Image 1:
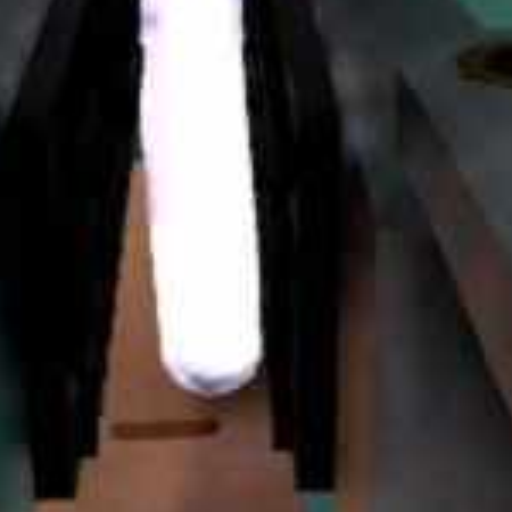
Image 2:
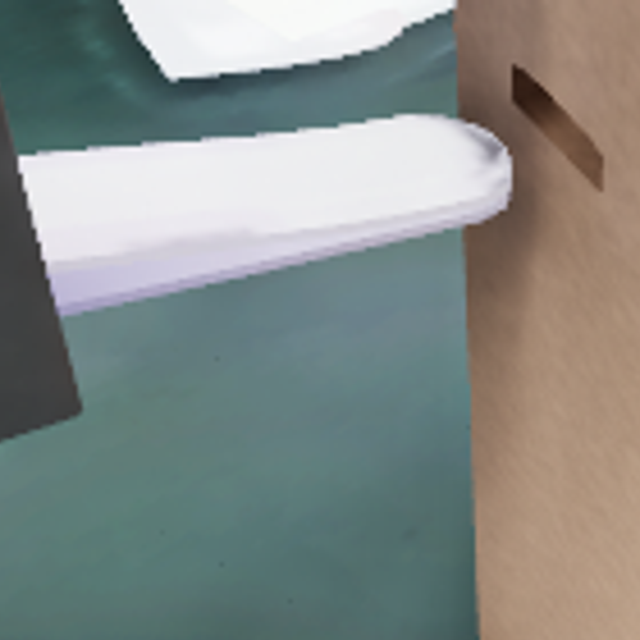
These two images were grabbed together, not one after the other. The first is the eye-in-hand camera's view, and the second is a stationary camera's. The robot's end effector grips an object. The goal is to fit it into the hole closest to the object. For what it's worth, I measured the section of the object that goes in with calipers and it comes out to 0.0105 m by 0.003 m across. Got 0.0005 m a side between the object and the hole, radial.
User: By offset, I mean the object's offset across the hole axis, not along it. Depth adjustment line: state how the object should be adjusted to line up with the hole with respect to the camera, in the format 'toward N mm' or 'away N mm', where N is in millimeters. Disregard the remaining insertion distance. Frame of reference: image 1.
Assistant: toward 6 mm
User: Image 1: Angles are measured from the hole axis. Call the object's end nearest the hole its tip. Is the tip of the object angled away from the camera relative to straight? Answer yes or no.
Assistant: yes
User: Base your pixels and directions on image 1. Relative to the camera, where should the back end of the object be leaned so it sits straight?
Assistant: Away from the camera
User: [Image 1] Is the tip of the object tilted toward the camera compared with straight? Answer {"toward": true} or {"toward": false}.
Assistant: {"toward": false}
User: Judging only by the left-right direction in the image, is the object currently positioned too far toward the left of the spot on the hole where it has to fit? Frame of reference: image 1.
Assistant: No
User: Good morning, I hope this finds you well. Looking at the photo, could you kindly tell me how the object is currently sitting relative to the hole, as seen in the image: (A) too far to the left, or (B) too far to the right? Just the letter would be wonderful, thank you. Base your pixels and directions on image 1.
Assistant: B
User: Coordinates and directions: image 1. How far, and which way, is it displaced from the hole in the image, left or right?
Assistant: 5 mm right
